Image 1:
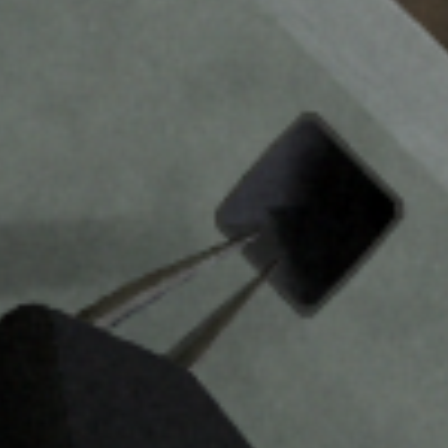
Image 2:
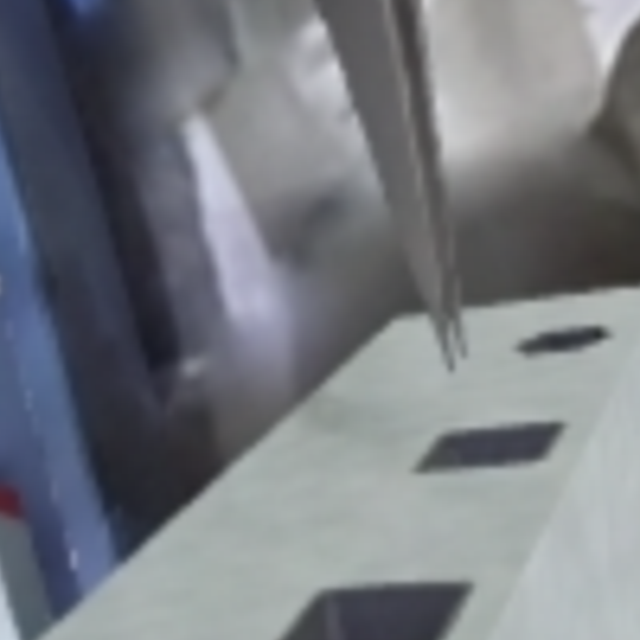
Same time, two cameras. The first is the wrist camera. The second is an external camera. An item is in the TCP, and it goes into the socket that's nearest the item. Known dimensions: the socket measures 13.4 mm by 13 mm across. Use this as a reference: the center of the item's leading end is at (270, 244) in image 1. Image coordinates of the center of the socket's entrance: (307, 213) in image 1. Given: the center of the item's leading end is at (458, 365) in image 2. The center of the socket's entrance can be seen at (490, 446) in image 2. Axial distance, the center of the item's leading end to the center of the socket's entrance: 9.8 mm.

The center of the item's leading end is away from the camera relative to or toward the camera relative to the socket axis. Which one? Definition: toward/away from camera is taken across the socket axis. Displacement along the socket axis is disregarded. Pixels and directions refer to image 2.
Toward
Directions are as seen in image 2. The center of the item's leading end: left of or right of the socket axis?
Left
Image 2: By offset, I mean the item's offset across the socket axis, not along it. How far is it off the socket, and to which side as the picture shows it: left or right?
2.1 mm to the left
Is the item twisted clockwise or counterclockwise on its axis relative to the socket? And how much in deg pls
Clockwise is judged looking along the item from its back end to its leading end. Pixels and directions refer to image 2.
Clockwise, 13°
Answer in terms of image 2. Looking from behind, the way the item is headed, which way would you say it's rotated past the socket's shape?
Clockwise.
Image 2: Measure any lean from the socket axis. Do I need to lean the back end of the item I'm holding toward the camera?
No.
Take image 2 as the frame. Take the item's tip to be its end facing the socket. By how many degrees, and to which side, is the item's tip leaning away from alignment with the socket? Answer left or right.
4 degrees, right
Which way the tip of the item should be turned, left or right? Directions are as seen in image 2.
It should be turned to the left.
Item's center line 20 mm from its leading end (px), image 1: (203, 294)
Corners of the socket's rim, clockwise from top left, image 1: (307, 113), (402, 210), (308, 314), (216, 216)
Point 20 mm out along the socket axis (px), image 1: (222, 220)
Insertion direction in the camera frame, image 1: [0.32, 0.10, 0.94]
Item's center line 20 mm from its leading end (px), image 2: (414, 180)
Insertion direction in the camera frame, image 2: [0.20, 0.90, 0.40]
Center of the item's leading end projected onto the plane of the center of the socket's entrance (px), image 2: (472, 453)
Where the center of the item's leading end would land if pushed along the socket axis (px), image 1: (309, 239)
